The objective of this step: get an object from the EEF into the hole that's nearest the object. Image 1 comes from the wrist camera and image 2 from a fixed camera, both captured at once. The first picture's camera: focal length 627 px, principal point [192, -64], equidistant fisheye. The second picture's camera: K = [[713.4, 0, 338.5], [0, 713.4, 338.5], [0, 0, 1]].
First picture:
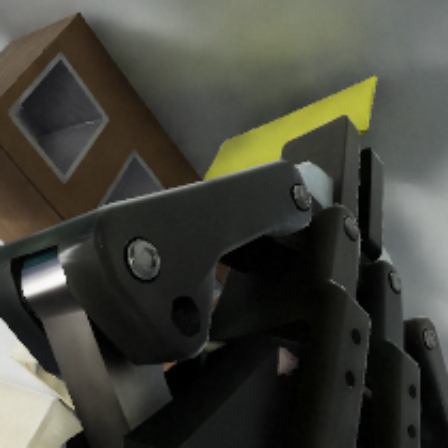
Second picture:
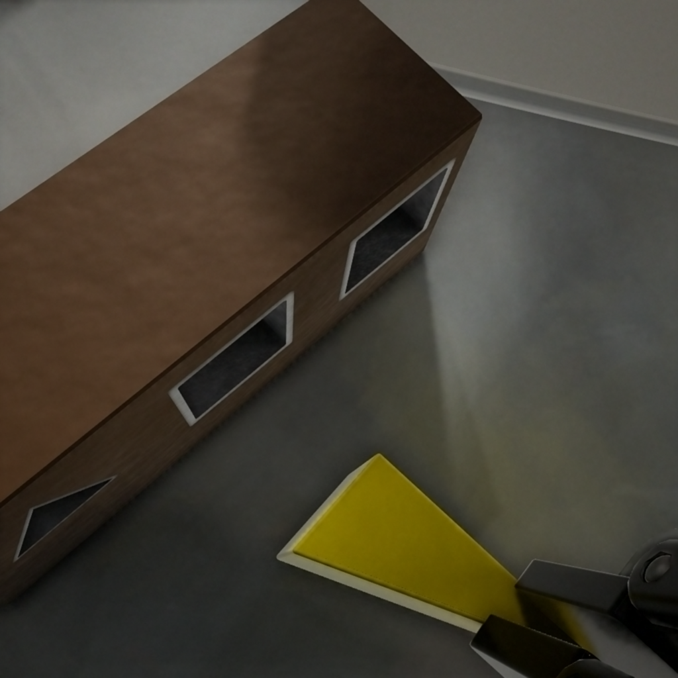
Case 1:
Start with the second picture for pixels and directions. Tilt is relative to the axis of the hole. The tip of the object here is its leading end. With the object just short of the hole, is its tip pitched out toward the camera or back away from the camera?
Out toward the camera

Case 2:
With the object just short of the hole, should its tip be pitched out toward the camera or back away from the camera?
Back away from the camera

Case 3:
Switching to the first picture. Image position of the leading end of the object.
[231, 193]

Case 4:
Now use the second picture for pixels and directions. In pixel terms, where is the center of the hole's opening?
[238, 363]

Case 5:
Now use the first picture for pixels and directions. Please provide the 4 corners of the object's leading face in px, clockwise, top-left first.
[223, 140], [262, 192], [239, 247], [195, 192]

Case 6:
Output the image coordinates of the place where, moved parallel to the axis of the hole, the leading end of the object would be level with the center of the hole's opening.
[155, 205]

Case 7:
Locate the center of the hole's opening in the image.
[138, 210]

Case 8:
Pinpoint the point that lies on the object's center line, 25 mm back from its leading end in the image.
[294, 171]

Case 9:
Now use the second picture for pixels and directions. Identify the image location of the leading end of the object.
[324, 507]

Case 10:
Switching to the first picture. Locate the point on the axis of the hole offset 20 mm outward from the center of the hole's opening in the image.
[182, 203]

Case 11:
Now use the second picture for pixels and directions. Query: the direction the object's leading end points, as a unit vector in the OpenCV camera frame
[-0.73, -0.68, 0.09]

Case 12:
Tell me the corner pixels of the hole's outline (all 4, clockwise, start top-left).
[177, 388], [286, 298], [286, 344], [196, 419]

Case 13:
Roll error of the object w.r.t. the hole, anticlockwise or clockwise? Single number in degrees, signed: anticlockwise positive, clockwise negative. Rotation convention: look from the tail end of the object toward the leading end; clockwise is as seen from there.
-6

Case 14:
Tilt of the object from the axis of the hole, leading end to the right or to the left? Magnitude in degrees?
5° left

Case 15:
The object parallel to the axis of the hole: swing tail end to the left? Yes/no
yes

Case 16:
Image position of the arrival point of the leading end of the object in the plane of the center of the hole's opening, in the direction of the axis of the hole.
[219, 390]

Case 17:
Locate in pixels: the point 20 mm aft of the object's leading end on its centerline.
[395, 575]

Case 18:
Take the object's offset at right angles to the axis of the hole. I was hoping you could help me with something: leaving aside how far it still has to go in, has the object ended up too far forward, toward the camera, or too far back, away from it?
back

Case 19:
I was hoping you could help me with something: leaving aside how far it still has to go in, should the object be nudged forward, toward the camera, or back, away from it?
forward

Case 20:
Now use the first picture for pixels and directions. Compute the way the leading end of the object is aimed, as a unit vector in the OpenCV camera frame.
[-0.75, 0.47, 0.46]

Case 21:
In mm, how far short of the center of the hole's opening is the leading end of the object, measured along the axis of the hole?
33.4 mm
